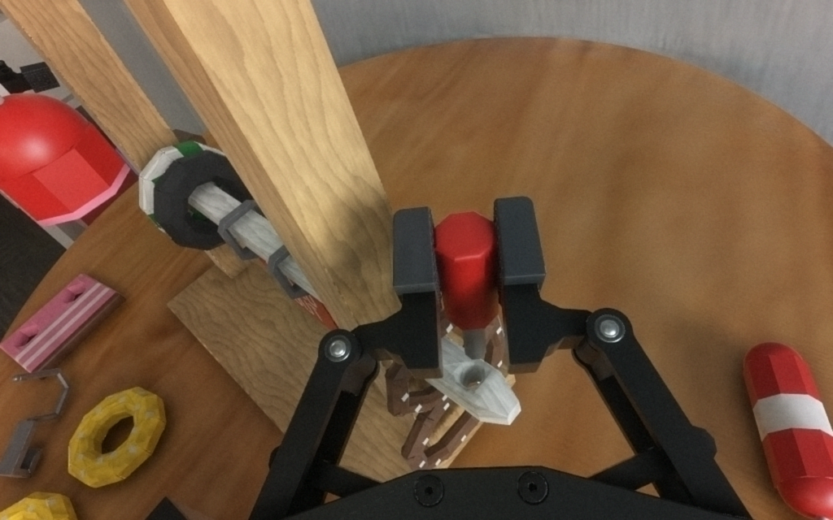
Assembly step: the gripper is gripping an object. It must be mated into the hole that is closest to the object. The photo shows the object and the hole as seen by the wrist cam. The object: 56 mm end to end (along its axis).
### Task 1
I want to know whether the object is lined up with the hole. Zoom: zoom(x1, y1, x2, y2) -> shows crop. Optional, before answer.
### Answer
zoom(420, 270, 550, 400)
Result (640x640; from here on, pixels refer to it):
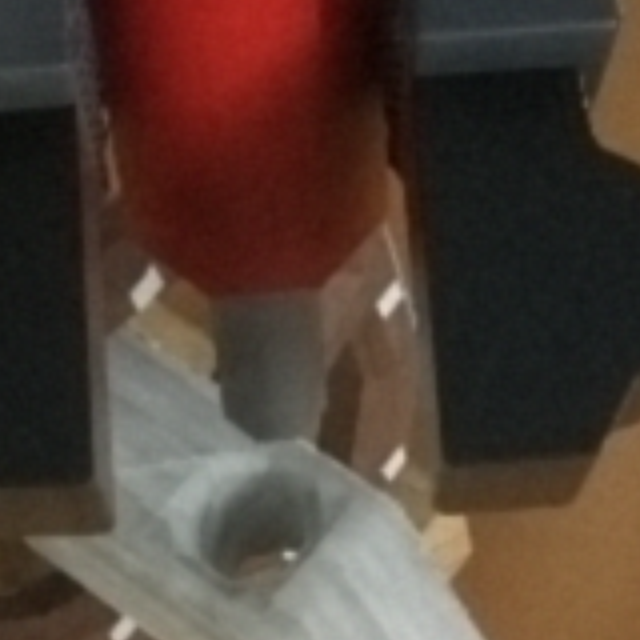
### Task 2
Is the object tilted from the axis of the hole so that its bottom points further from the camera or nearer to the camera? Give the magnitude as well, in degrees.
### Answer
Further, 6°
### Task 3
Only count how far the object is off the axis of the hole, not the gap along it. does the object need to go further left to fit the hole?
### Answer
yes
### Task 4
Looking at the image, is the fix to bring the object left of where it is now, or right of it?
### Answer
The fix is to bring it left.
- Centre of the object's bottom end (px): [275, 423]
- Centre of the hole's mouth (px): [245, 518]
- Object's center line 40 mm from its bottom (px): [240, 39]
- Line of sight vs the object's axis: 26°
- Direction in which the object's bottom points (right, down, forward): [0.14, 0.60, 0.79]
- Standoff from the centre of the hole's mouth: 10.4 mm
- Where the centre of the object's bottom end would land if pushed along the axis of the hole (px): [301, 507]
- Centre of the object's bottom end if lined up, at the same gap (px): [216, 434]
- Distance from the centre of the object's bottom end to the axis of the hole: 3.6 mm
